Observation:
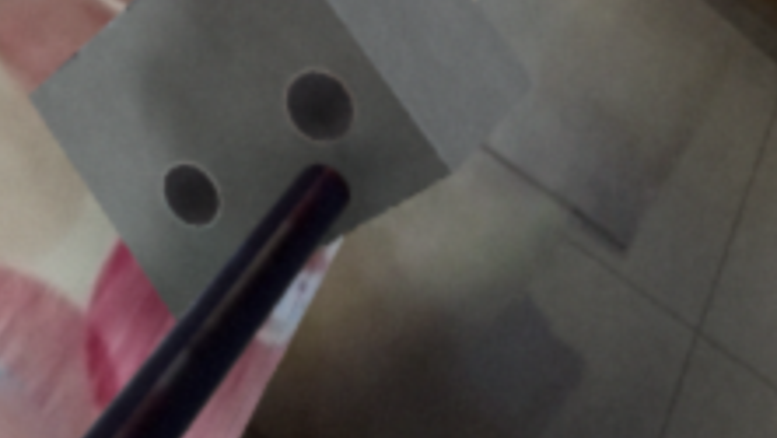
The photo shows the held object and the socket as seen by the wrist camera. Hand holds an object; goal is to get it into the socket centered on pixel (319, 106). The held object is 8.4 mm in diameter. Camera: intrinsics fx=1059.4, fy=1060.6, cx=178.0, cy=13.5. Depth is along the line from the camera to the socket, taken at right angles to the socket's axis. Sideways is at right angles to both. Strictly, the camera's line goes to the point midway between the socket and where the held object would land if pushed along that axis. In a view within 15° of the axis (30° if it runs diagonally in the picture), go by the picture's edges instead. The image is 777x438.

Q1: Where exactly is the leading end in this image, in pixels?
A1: [324, 188]

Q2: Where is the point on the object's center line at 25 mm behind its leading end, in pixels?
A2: [251, 283]

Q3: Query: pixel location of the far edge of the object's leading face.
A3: [306, 201]

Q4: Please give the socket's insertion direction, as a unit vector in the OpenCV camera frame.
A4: [0.54, -0.25, 0.80]

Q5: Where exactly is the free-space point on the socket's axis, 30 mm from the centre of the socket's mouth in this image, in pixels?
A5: [215, 182]

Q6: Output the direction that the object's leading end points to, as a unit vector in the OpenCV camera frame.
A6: [0.48, -0.35, 0.80]

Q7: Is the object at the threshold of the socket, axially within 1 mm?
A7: No

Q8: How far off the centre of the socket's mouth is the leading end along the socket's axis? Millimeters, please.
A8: 4.8 mm

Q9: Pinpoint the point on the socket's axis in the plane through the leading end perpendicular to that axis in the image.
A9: [305, 117]

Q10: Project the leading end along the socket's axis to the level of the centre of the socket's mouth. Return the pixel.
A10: [338, 176]

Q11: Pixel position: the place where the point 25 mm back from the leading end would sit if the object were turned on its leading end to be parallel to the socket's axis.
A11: [239, 262]

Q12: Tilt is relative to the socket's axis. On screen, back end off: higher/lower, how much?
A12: Lower, 7°

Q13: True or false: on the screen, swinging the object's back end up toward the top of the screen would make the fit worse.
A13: False

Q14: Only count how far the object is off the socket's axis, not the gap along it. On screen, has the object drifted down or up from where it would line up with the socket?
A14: Down

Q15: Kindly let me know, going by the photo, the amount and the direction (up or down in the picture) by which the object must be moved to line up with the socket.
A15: Up, 9.6 mm

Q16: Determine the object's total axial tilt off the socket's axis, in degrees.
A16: 7
